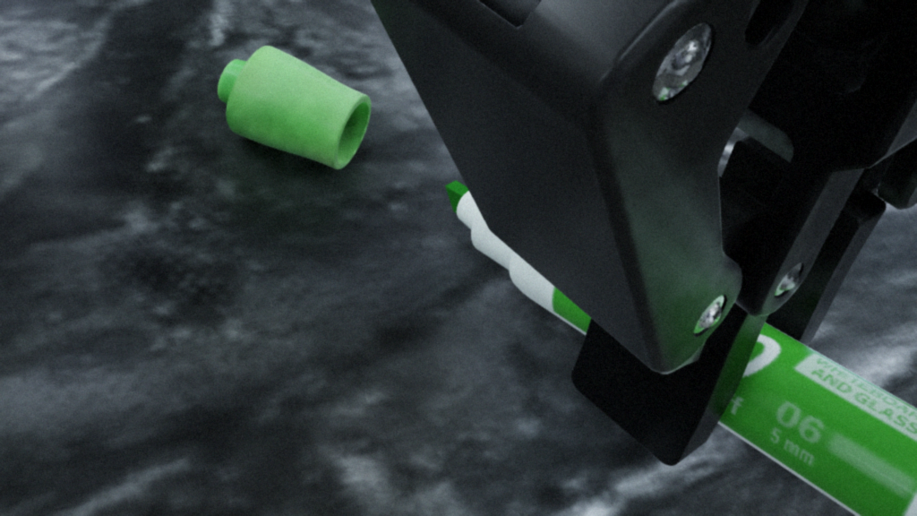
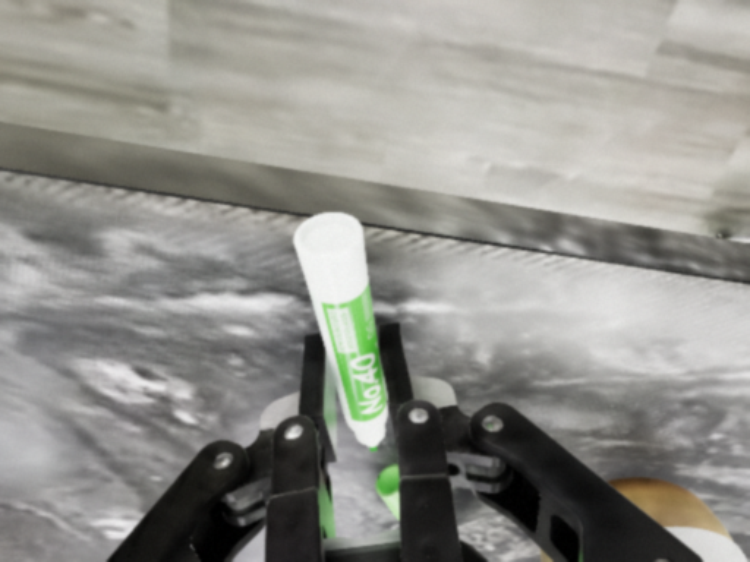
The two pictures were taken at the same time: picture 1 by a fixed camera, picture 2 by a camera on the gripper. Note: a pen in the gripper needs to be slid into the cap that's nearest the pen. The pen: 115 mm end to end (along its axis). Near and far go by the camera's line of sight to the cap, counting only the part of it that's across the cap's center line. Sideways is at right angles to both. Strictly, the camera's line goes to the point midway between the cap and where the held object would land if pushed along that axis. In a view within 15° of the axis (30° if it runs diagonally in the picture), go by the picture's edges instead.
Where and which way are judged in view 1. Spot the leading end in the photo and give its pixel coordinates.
[450, 189]
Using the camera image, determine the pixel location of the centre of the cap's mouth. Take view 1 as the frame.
[353, 133]
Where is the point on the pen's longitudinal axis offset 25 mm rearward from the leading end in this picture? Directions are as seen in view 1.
[547, 248]
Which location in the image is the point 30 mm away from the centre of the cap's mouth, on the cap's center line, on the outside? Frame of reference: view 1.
[492, 192]
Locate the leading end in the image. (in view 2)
[373, 448]
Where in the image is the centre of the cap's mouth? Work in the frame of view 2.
[390, 480]
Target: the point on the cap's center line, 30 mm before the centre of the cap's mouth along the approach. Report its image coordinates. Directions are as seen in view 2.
[354, 440]
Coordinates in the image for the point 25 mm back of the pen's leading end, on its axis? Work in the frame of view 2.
[366, 416]
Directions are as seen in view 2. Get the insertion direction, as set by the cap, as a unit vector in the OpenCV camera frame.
[0.51, 0.72, 0.48]
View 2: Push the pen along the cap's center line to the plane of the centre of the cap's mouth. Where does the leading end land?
[400, 478]
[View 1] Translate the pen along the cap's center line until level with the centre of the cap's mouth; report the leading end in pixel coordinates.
[341, 142]
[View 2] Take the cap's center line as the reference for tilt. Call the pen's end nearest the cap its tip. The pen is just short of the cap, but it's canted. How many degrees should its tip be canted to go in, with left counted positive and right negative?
-14°
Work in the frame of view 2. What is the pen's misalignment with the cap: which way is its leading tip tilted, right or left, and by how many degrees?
Left, 14 degrees
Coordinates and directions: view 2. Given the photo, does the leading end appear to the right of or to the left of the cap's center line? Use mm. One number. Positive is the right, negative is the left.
+3.8
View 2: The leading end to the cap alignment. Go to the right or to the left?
left
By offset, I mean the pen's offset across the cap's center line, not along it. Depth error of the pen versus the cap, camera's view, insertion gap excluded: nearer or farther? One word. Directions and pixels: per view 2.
nearer
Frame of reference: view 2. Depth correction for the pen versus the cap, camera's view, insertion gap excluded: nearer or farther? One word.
farther
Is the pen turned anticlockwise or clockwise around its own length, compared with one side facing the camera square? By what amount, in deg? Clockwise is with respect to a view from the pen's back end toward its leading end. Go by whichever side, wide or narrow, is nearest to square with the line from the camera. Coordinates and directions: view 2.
Unclear from this view: probably between 23° clockwise and 5° anticlockwise. A closer look or another angle would help.
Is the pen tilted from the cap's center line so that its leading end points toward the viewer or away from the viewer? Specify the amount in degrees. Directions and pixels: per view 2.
away, 24°
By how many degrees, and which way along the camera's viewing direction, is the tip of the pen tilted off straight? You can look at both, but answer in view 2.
24° away from the camera
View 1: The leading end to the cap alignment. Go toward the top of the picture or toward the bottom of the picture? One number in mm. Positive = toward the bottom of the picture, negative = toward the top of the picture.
-2.5
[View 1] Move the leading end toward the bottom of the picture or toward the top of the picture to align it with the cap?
up
